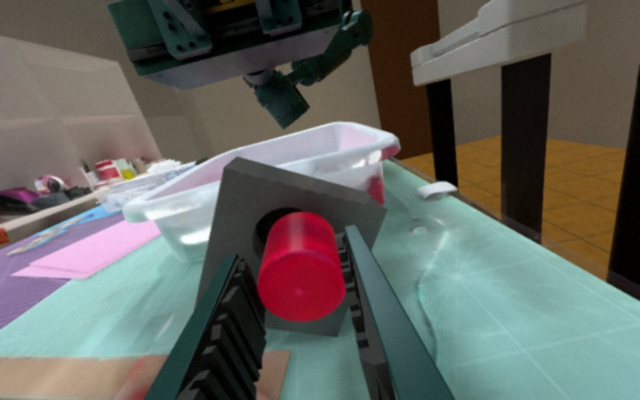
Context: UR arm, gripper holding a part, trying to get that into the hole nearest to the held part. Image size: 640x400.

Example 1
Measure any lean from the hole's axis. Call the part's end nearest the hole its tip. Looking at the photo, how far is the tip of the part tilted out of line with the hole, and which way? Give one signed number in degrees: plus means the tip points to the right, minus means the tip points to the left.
5°

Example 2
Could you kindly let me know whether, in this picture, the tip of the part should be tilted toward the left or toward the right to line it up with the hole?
The tip should be tilted toward the left.

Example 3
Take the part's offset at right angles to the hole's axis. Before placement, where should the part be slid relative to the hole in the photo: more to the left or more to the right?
It should be slid more to the left.

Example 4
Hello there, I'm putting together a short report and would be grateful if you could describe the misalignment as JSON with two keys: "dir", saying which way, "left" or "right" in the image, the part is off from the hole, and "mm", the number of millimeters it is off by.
{"dir": "right", "mm": 6.4}

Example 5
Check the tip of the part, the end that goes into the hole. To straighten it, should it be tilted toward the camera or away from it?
Away from it

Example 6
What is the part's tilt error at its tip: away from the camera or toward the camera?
The tip is off by 5° toward the camera.

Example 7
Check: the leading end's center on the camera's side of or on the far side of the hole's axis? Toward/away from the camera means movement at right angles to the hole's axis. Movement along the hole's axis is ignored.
camera's side
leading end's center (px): (301, 242)
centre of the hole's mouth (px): (286, 239)
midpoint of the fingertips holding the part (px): (299, 271)
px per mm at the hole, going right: 2.2
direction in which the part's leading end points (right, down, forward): [-0.07, -0.39, 0.92]
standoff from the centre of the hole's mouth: 8.1 mm
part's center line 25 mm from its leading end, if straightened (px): (307, 276)
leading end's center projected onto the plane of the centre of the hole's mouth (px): (300, 233)
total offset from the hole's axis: 6.7 mm
